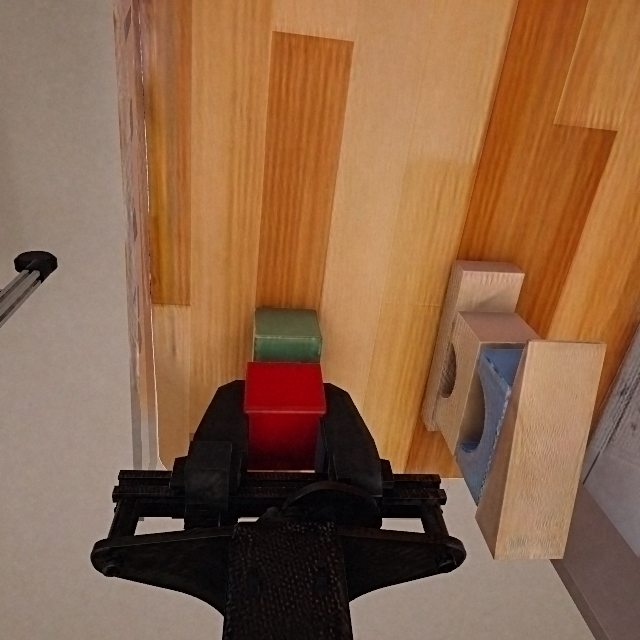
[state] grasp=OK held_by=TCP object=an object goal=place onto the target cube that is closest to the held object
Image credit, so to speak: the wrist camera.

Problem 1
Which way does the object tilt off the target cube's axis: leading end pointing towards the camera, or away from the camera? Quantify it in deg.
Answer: 3.4 degrees towards

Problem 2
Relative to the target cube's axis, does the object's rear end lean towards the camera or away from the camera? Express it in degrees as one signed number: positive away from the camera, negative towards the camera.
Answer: +3.4

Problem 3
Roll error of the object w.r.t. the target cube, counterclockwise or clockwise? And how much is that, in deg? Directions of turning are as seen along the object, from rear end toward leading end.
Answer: 0.8 degrees counterclockwise

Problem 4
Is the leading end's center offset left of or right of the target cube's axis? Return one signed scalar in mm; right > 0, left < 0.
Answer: -3

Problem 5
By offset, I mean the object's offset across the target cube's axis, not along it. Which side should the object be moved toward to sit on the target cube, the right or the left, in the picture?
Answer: right

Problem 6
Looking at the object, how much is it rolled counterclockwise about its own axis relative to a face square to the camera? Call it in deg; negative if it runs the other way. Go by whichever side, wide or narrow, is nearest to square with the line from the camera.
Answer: -4.3

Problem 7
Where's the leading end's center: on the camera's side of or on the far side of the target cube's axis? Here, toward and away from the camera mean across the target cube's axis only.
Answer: Camera's side

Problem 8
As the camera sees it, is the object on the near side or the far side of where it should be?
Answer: the near side

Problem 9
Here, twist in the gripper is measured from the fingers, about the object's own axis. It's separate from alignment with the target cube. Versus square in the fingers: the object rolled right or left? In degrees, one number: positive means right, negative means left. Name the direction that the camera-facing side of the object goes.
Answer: -0.3

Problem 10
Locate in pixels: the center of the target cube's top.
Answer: (286, 366)

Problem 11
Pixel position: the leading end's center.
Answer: (281, 391)

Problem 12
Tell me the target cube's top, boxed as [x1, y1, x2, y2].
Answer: [251, 335, 323, 396]

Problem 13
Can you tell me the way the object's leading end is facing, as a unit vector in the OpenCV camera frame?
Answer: [-0.08, -0.51, 0.86]

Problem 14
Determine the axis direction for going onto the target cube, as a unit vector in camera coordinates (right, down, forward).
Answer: [-0.11, -0.45, 0.89]

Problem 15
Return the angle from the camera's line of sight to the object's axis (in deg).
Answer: 38.1

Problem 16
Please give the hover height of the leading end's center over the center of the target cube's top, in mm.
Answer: 22

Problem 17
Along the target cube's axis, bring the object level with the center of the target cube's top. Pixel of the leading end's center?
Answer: (279, 362)

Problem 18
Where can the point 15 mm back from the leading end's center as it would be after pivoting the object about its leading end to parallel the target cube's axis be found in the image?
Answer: (283, 414)
